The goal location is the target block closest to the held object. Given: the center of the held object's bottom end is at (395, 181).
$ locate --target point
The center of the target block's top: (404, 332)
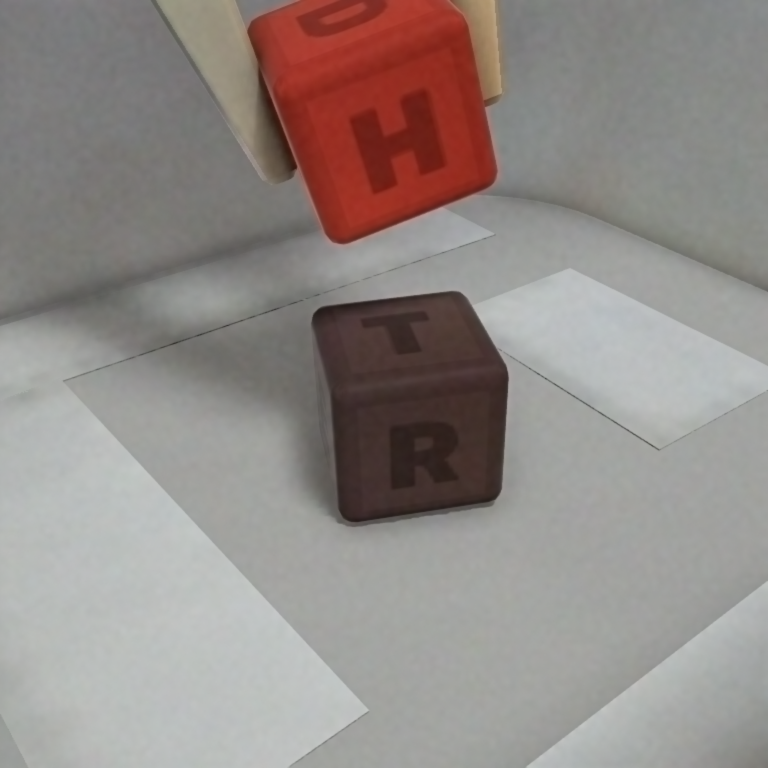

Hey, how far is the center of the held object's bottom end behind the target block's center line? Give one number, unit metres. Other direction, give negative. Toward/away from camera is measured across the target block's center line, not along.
+0.0174

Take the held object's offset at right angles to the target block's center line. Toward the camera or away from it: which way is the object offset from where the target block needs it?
Away

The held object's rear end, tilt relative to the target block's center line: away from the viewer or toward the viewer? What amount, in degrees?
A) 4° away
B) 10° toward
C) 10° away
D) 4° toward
B

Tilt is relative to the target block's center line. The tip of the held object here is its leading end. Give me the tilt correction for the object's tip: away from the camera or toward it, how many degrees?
Toward the camera, 10°

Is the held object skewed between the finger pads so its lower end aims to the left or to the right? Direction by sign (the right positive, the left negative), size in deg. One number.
0

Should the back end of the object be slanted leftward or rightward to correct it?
It should be slanted rightward.

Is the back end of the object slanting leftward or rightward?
It slants leftward.

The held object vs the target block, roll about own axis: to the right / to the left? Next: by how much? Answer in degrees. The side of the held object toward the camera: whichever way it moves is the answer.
Right, 3°

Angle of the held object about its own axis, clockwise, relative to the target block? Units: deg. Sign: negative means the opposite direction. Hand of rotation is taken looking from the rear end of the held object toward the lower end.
-3

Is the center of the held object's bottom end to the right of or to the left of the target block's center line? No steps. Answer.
Left

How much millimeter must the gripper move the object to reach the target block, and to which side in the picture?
1.3 mm to the right

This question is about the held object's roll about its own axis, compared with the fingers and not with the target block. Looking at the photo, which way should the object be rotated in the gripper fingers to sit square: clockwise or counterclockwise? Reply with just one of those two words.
clockwise

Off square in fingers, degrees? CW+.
-2°

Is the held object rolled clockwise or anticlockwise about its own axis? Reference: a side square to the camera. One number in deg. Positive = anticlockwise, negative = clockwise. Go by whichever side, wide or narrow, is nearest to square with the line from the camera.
+7
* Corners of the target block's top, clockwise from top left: (313, 303), (462, 286), (507, 364), (335, 387)
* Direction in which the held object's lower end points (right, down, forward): [0.26, 0.69, 0.67]

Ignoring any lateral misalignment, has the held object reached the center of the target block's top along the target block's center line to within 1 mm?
No
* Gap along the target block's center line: 0.0246 m
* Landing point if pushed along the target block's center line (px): (397, 290)
